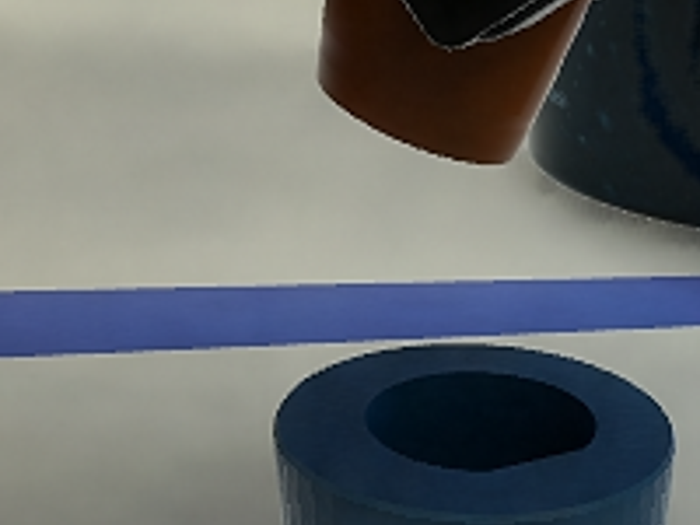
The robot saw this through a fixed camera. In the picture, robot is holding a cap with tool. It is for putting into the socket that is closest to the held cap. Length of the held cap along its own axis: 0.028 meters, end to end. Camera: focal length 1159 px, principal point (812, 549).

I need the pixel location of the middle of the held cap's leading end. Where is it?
(420, 114)
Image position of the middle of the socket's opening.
(483, 418)
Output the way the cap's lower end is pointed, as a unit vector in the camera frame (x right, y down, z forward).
[-0.45, 0.75, 0.48]
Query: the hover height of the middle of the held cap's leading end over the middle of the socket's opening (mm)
24.3
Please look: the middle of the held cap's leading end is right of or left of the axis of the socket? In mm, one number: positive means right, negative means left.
-4.8
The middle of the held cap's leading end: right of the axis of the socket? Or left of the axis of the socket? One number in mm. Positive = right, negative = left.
-4.8
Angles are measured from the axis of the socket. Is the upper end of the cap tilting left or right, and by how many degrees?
Right, 16.8 degrees
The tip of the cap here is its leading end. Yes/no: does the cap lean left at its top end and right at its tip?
no
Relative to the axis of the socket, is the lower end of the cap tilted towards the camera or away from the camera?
Away
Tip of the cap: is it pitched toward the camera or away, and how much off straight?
Away, 5.7°
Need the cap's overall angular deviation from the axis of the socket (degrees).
17.7
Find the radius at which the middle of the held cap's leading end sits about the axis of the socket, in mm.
4.9
